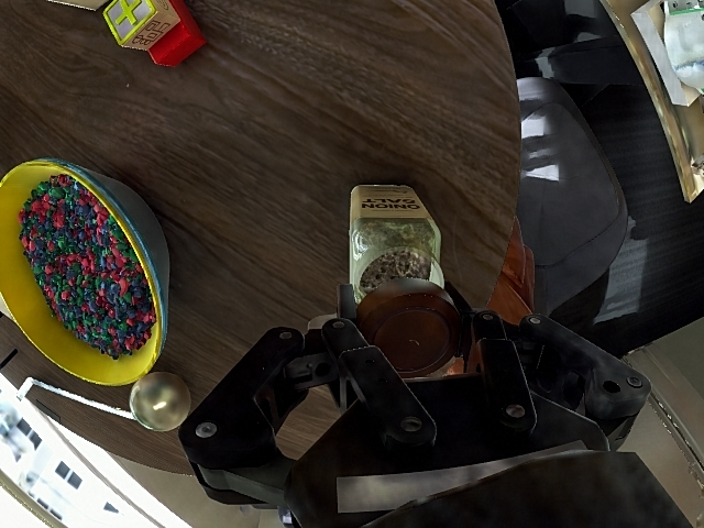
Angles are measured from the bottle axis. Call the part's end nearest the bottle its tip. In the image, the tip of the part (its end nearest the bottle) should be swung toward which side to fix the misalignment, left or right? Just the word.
right

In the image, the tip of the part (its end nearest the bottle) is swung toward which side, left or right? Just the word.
left

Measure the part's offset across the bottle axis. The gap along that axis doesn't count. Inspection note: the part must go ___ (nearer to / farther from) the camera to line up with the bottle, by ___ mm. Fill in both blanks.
Nearer to, 13.4 mm

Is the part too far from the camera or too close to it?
Too far from the camera, by 13.4 mm.

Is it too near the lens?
No
